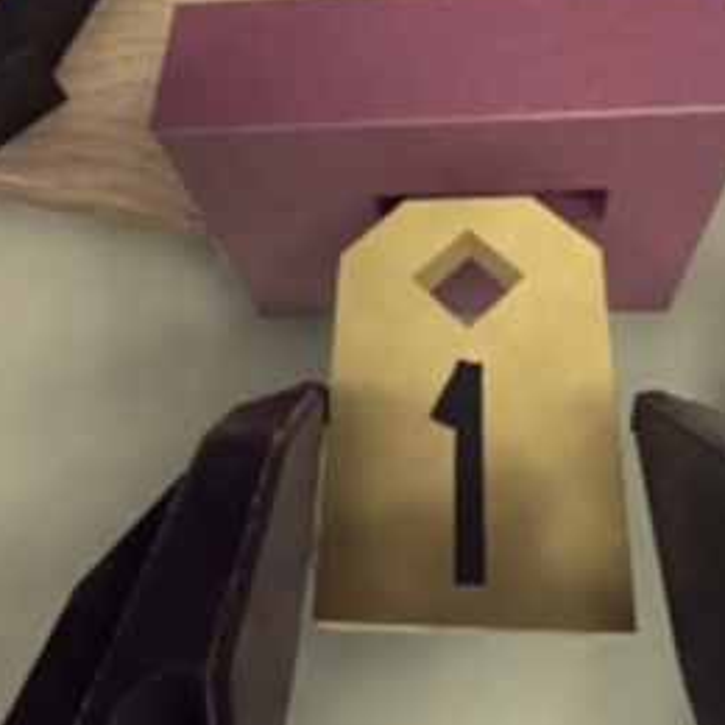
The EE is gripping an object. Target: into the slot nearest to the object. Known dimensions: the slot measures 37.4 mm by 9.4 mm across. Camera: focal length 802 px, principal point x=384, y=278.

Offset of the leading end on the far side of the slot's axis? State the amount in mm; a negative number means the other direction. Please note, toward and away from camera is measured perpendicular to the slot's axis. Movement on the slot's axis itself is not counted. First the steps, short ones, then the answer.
Leading end at x=468, y=212, slot at x=489, y=208
Gap along the axis ≈ 7.4 mm
Pushed straight in, it lands at x=467, y=171
Its miss has a component of 37.9 px towards the camera
Scale that way ≈ 3.56 px/mm
Offset = 37.9 / 3.56 = 10.6 mm
Answer: -10.6

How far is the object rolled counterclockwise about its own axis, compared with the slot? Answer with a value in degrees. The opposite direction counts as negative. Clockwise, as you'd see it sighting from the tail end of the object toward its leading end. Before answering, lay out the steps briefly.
Across its leading end, its midline runs from x=397, y=214 to x=540, y=210
Matched to the slot, that would run from x=397, y=214 to x=540, y=210
So it's rolled about 0°
Answer: 0

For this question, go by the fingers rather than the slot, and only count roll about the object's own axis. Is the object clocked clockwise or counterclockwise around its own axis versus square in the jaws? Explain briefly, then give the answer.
Across its leading end, its midline runs from x=397, y=214 to x=540, y=210
Square in the fingers, that would run from x=397, y=210 to x=539, y=214
So it's rolled about 6° counterclockwise
Answer: counterclockwise

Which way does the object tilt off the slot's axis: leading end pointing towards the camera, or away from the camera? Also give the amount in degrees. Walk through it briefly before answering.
If it were straight, the object would be seen about 57° from end-on
It's seen about 57° from end-on
Its tail end leans 57 - 57 = 0°
Answer: 0°

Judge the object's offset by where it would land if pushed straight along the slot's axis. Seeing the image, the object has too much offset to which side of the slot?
The left

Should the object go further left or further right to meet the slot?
right
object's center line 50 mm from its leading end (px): x=470, y=567
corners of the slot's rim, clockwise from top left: x=372, y=196, x=610, y=188, x=602, y=220, x=379, y=226
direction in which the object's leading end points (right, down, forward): [0.04, -0.88, 0.47]
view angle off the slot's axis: 57°
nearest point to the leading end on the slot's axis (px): x=490, y=247
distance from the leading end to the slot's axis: 11.1 mm
